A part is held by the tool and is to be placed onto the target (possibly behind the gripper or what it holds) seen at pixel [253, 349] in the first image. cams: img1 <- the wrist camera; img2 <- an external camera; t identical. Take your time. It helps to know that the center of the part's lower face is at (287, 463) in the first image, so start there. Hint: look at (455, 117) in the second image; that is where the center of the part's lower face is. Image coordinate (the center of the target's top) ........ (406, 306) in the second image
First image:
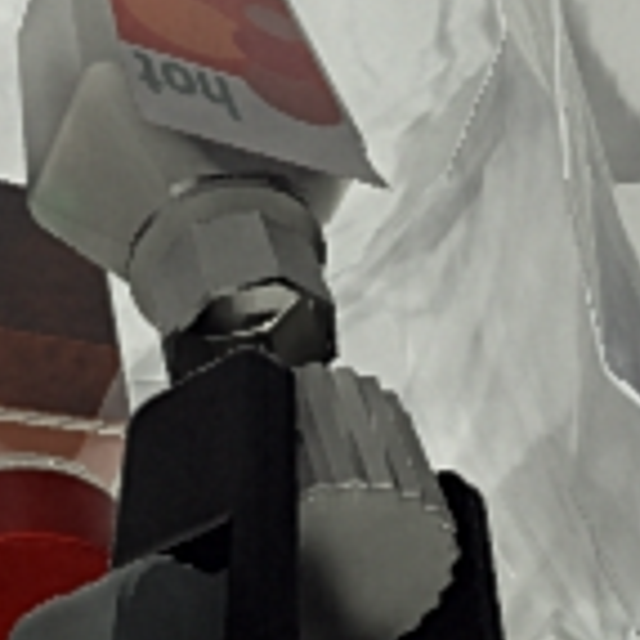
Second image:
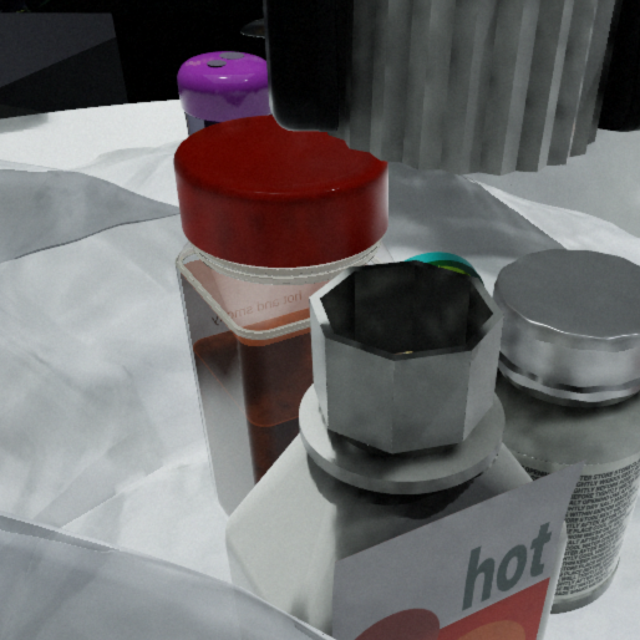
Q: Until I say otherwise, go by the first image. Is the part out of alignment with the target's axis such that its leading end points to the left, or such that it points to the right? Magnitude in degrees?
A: 0°
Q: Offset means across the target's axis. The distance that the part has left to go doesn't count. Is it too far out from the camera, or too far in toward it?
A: Too far in toward the camera, 5 mm.
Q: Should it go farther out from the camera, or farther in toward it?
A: Farther out from the camera, 5 mm.
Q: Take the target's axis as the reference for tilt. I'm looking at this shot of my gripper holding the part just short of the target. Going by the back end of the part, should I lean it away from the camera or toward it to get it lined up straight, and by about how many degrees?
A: Away from the camera, 2°
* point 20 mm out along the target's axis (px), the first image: (283, 451)
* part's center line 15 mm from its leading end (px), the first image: (315, 560)
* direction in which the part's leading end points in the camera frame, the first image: [-0.24, -0.50, 0.83]
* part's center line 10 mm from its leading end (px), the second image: (464, 24)
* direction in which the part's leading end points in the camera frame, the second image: [-0.07, 0.73, 0.68]
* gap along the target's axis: 27 mm
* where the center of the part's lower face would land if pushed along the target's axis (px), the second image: (441, 314)
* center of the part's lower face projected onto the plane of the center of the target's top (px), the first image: (245, 323)
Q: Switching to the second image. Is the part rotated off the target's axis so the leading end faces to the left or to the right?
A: left
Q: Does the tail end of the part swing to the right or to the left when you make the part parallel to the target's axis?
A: left
